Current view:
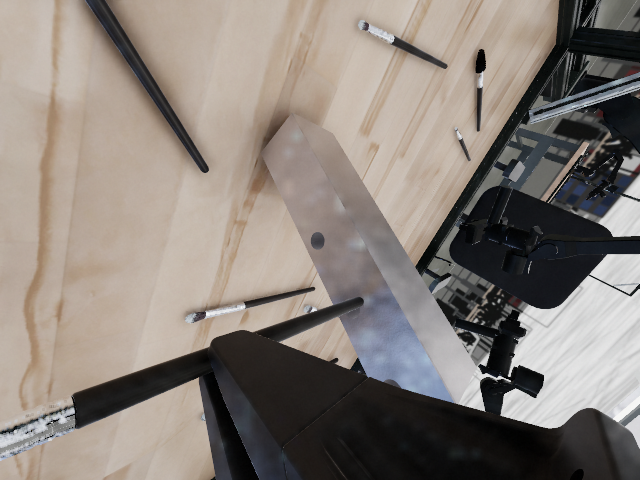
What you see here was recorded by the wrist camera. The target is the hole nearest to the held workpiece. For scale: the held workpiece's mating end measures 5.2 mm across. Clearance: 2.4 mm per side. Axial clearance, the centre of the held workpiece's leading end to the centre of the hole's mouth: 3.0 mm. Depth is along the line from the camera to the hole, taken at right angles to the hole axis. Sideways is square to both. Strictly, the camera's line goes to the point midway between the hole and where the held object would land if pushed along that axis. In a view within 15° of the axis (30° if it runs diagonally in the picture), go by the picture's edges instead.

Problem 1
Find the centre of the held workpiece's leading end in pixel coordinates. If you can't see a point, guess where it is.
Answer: (361, 300)
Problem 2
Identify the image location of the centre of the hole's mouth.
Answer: (351, 308)
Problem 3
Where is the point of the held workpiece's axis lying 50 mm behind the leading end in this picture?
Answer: (287, 329)
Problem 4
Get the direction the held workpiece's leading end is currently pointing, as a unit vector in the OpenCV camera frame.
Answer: [0.62, -0.02, 0.78]
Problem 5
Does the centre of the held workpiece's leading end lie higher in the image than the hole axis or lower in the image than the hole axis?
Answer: higher
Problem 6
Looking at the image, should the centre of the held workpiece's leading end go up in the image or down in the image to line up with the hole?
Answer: down
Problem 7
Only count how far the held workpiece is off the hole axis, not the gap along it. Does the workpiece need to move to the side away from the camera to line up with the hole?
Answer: Yes
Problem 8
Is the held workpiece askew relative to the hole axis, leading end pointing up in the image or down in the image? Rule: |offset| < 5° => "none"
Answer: none
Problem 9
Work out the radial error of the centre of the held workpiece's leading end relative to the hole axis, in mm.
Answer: 9.4 mm
